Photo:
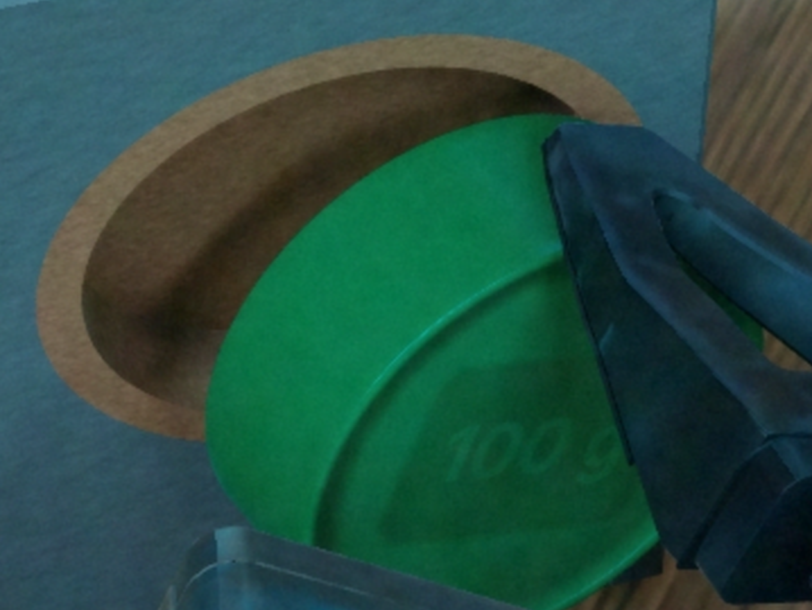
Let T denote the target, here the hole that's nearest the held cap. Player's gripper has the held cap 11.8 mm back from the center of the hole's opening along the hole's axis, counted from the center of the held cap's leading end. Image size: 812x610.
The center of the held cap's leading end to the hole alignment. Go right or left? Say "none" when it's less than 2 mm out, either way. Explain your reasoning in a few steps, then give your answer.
Leading end at (439, 329), hole at (347, 248)
Gap along the axis ≈ 11.8 mm
Pushed straight in, it lands at (413, 256)
Its miss has a component of 59.1 px right
Scale that way ≈ 7.97 px/mm
Offset = 59.1 / 7.97 = 7.4 mm
=> Left
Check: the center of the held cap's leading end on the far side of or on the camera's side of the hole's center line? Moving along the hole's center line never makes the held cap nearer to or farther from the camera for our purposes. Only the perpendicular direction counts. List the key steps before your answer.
Leading end at (439, 329), hole at (347, 248)
Gap along the axis ≈ 11.8 mm
Pushed straight in, it lands at (413, 256)
Its miss has a component of 30.0 px away from the camera
Scale that way ≈ 4.62 px/mm
Offset = 30.0 / 4.62 = 6.5 mm
=> Far side
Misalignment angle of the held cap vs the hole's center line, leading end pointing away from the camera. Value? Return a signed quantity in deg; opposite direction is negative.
4
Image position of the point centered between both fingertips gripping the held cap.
(468, 369)
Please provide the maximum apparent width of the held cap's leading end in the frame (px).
534 px
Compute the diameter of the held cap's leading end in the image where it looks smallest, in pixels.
320 px
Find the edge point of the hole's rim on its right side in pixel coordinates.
(605, 158)
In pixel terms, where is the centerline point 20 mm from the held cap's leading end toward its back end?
(522, 430)
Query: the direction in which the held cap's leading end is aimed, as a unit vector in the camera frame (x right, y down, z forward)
[-0.51, -0.60, 0.61]
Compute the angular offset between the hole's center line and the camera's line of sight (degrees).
54°
